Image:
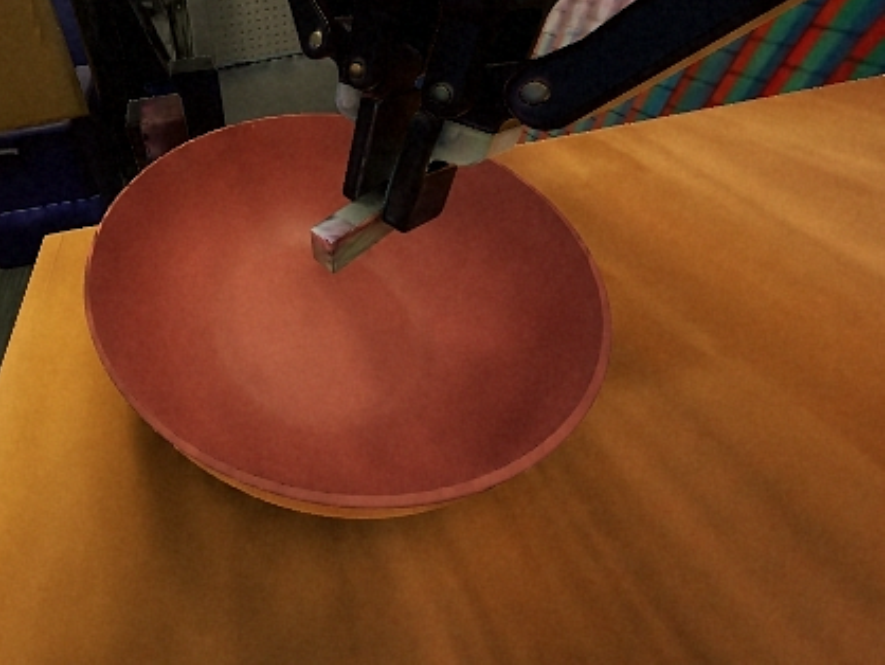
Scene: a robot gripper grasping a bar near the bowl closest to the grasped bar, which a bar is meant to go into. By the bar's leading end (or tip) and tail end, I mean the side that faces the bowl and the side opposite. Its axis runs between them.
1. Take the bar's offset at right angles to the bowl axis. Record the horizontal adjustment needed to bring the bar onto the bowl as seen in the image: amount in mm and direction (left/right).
26.5 mm left

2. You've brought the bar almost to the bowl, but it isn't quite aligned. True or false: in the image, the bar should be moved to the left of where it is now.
True

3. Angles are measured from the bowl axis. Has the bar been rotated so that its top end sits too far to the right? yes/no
no

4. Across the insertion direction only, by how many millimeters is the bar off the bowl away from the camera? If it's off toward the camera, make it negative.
-4.7 mm

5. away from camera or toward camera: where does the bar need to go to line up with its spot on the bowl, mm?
away from camera, 4.7 mm
